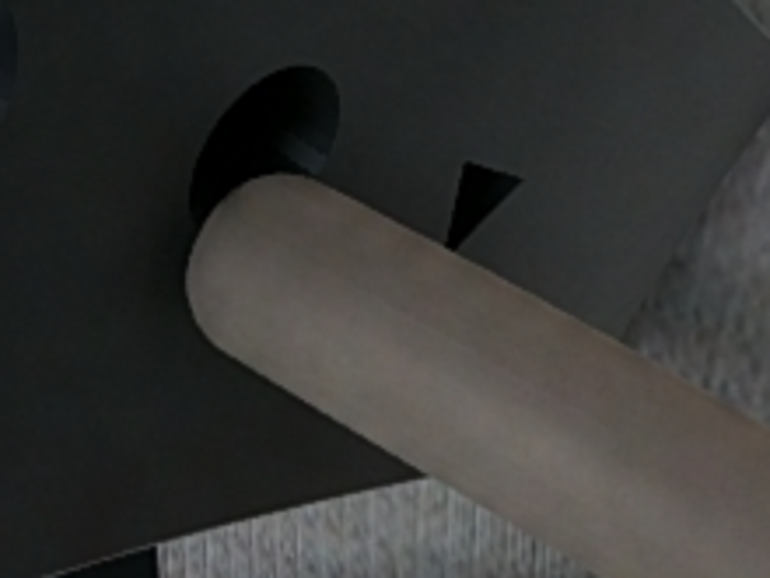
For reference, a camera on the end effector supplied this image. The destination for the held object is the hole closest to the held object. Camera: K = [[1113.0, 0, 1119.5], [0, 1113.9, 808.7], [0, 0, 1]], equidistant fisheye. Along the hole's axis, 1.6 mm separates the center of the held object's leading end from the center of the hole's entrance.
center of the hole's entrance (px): [266, 157]
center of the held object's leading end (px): [232, 244]
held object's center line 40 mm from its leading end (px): [601, 440]
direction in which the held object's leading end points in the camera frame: [-0.85, -0.47, -0.22]
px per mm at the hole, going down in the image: 12.7
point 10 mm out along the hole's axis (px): [338, 205]
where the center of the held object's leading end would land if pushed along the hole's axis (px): [221, 236]
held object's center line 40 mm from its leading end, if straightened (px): [575, 490]
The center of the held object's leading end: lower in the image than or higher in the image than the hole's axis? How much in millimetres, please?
lower, 7.2 mm
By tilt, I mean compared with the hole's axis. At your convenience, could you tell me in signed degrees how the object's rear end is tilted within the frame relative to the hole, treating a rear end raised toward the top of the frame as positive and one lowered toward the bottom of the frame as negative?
+6°
